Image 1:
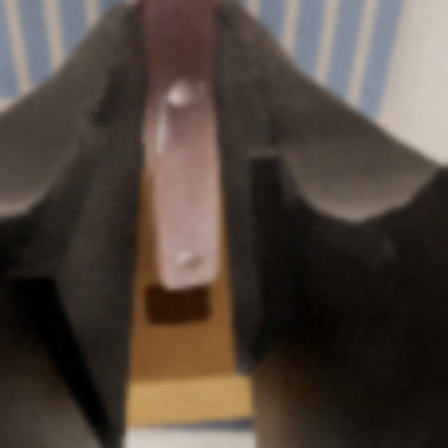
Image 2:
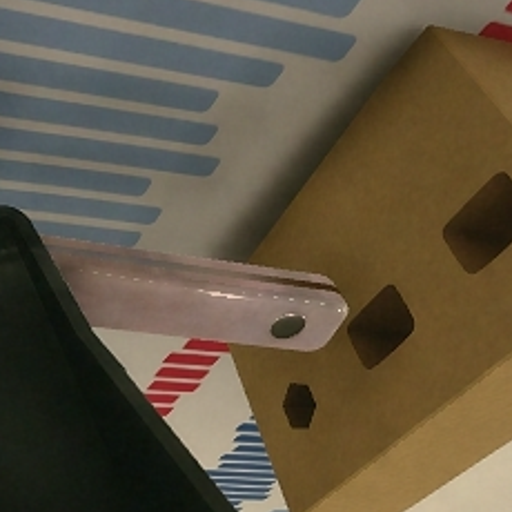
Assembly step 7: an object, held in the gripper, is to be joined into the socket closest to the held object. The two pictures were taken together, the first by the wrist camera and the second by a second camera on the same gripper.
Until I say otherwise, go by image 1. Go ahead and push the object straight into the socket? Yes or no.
No. Tilt the object's back end 3° closer to the camera, pivoting on its leading end. Turn it 8° clockwise, as seen from its back end. Shift the object 1.9 mm left. Then slide it straight in.
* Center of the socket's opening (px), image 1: (178, 302)
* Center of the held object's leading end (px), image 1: (186, 276)
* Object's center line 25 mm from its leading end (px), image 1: (184, 200)
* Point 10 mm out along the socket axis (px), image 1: (177, 278)
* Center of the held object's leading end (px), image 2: (335, 316)
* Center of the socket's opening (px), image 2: (379, 327)
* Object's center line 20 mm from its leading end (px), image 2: (231, 303)
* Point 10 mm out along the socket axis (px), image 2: (331, 323)
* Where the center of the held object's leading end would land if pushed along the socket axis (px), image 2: (385, 320)
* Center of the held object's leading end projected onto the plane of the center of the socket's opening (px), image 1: (186, 301)
